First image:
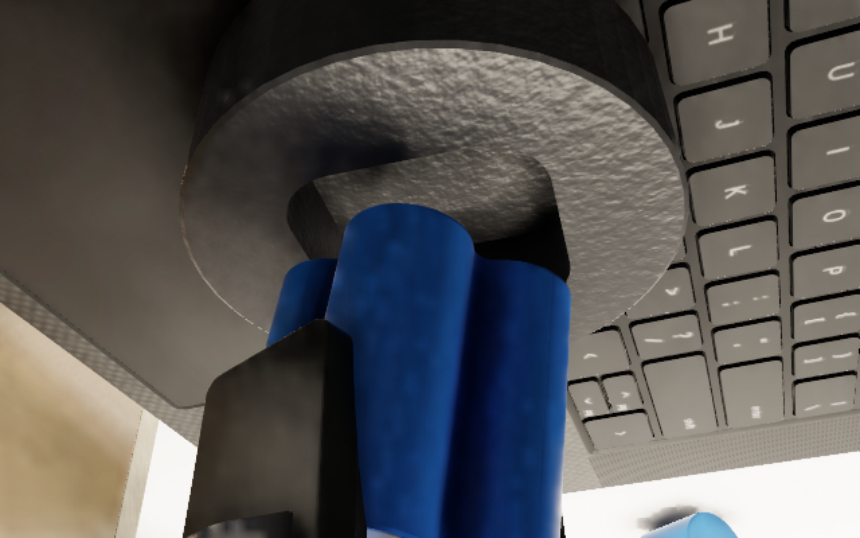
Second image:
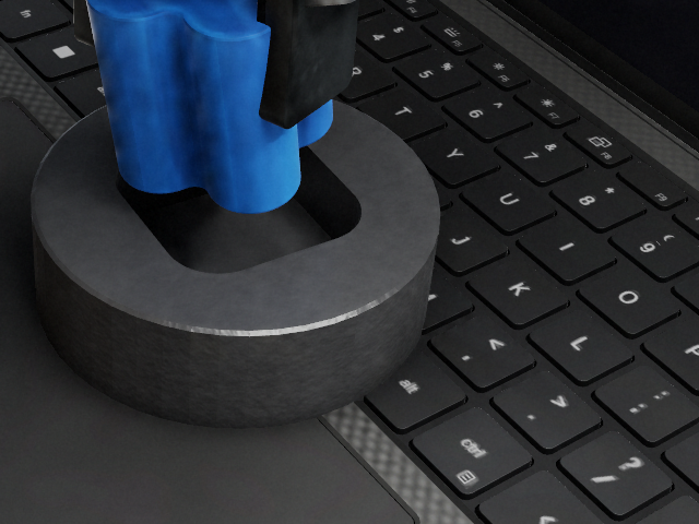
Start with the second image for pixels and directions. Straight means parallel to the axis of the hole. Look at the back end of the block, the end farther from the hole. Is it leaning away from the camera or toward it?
Toward it

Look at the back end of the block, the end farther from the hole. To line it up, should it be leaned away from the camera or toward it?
Away

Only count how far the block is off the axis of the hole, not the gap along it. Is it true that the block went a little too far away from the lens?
Yes

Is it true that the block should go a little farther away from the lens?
No

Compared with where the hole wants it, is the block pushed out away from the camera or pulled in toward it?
Pushed out

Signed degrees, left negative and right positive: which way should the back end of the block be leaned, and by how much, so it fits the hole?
+7°

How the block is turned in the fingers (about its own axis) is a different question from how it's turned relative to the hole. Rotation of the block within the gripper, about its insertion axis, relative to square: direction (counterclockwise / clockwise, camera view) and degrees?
counterclockwise, 14°

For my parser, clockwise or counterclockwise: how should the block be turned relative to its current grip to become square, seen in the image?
clockwise

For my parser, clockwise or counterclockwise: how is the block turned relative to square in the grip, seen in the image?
counterclockwise

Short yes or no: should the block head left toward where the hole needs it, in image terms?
No

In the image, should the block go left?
No

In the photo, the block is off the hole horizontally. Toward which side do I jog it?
The right side
